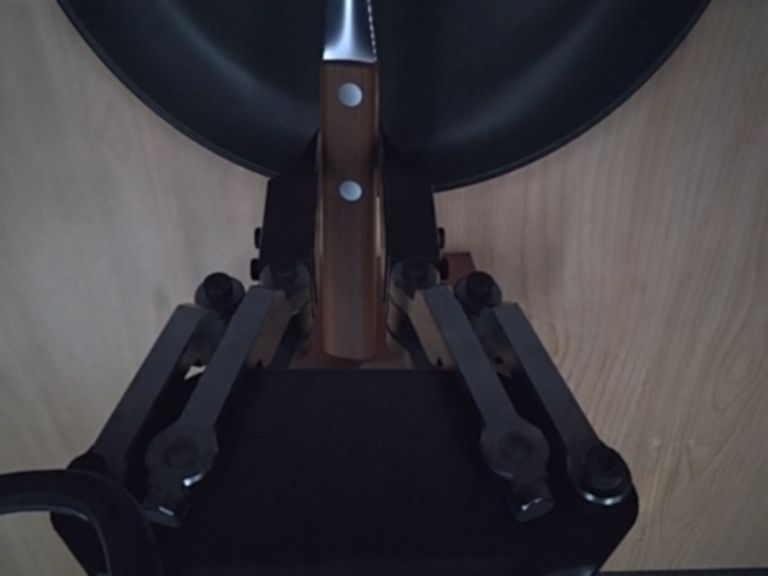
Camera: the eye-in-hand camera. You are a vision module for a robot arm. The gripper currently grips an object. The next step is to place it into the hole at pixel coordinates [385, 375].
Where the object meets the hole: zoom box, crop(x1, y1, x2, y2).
crop(220, 210, 470, 460)
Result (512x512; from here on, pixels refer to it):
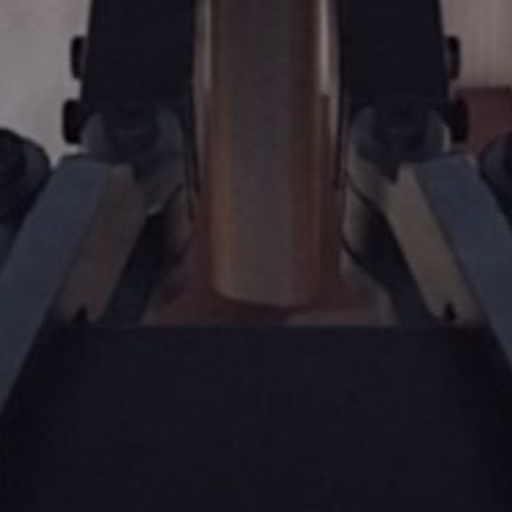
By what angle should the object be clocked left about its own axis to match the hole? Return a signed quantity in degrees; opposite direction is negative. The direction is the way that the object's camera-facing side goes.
-17
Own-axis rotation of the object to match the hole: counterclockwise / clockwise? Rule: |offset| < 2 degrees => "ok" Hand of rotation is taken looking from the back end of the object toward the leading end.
Counterclockwise
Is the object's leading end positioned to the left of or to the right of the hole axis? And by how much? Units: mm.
Left, 12 mm
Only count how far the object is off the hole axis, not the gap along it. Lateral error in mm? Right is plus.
-12 mm
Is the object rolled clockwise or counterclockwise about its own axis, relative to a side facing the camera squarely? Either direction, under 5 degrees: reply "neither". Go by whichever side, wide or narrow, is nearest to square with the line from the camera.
Clockwise
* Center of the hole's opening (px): (339, 338)
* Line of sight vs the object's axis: 47 degrees
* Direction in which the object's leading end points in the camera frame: [-0.03, 0.79, 0.61]
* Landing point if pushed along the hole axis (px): (266, 337)
